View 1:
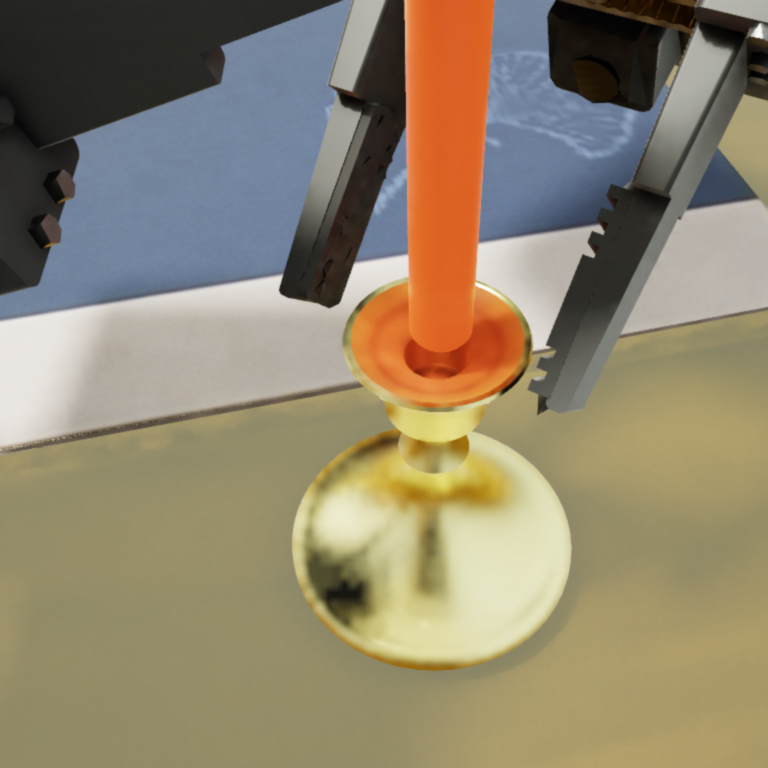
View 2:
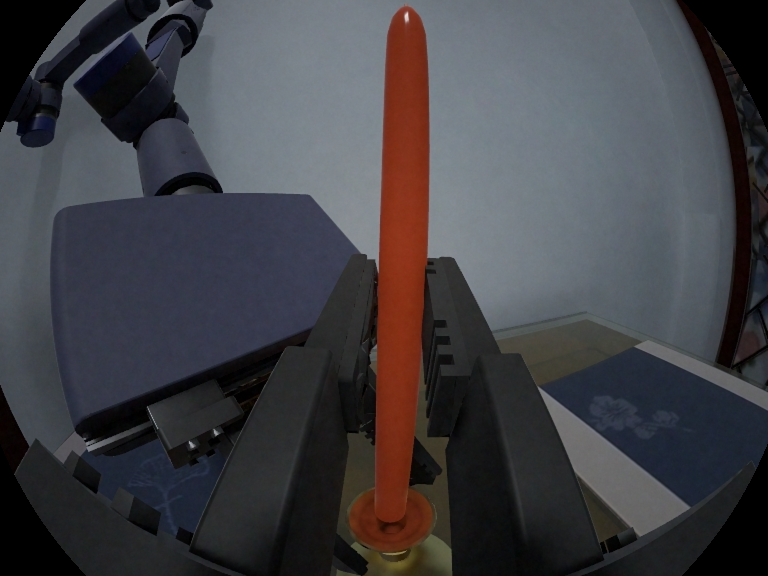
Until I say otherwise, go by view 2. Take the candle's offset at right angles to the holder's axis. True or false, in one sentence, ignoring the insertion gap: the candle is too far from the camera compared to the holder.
True, it is too far from the camera.

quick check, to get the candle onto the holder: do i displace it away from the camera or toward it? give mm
toward the camera, 1 mm

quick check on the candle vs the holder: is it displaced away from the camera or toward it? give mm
away from the camera, 1 mm

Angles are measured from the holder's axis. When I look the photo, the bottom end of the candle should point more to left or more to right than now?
right

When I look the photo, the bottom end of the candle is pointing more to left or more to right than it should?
left
